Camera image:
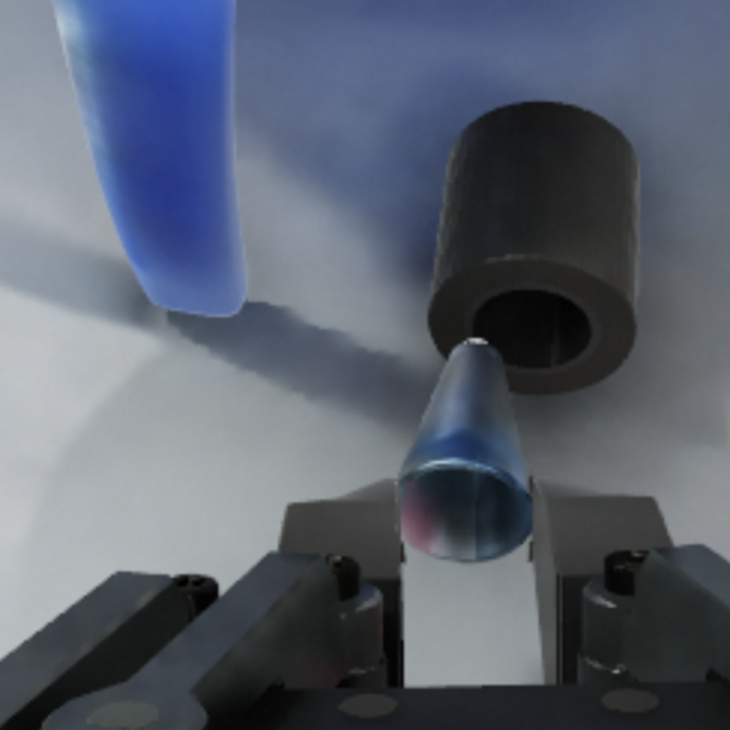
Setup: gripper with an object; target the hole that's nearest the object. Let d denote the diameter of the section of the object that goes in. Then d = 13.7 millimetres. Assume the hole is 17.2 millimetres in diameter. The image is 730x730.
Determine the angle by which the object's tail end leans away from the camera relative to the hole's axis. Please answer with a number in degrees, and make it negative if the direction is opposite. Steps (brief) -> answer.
If it were straight, the object would be seen about 50° from end-on
It's seen about 42° from end-on
Its tail end leans 50 - 42 = 8° towards the camera, so its leading end points away from the camera
Answer: -8
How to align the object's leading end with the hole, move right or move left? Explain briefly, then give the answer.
Leading end at (476, 349), hole at (531, 329)
Gap along the axis ≈ 10.5 mm
Pushed straight in, it lands at (482, 292)
Its miss has a component of 52.1 px left
Scale that way ≈ 7.0 px/mm
Offset = 52.1 / 7.0 = 7.4 mm
Answer: right
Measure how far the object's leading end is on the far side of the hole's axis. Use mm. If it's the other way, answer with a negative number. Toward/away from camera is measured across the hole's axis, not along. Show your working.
Leading end at (476, 349), hole at (531, 329)
Gap along the axis ≈ 10.5 mm
Pushed straight in, it lands at (482, 292)
Its miss has a component of 32.3 px towards the camera
Scale that way ≈ 4.66 px/mm
Offset = 32.3 / 4.66 = 6.9 mm
Answer: -6.9
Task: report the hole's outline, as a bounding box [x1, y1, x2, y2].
[472, 289, 591, 368]
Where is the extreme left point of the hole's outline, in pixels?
(471, 324)
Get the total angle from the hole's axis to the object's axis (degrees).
8 degrees
